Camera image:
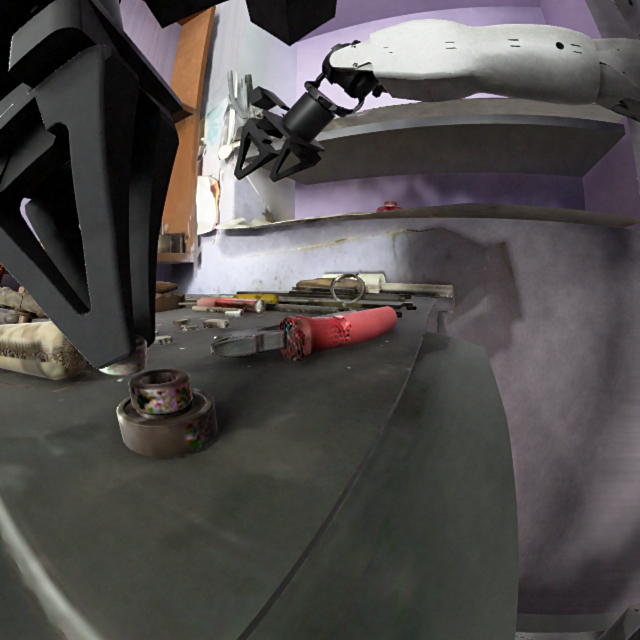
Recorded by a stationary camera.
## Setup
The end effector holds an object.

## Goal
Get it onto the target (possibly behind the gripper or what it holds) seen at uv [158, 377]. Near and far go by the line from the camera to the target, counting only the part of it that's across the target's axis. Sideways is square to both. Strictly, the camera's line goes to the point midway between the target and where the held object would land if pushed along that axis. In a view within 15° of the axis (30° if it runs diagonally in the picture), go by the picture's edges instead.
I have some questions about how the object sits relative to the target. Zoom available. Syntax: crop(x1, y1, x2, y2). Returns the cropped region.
crop(30, 270, 230, 470)
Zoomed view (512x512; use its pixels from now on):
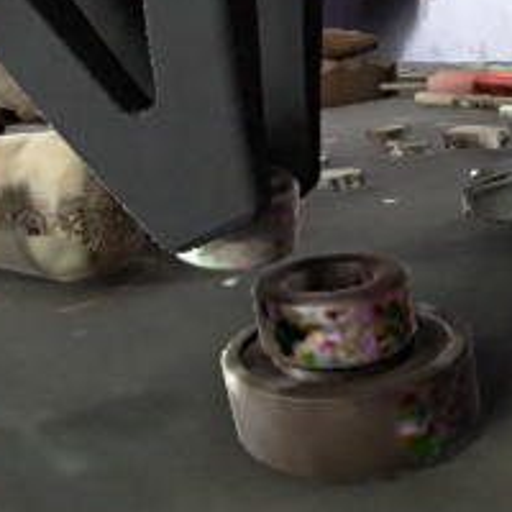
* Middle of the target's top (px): (329, 274)
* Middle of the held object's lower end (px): (234, 249)
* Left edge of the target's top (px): (250, 284)
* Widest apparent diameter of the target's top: 159 px
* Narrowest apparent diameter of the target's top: 50 px
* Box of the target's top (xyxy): [250, 250, 409, 302]
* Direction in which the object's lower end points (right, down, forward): [-0.14, 0.98, 0.15]
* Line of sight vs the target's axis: 73°
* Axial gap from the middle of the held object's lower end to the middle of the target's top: 2.5 mm
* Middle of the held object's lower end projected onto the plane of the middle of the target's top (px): (237, 269)

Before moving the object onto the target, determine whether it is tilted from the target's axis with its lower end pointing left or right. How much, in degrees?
Left, 7°

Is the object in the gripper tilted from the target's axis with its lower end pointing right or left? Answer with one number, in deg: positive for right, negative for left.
-7
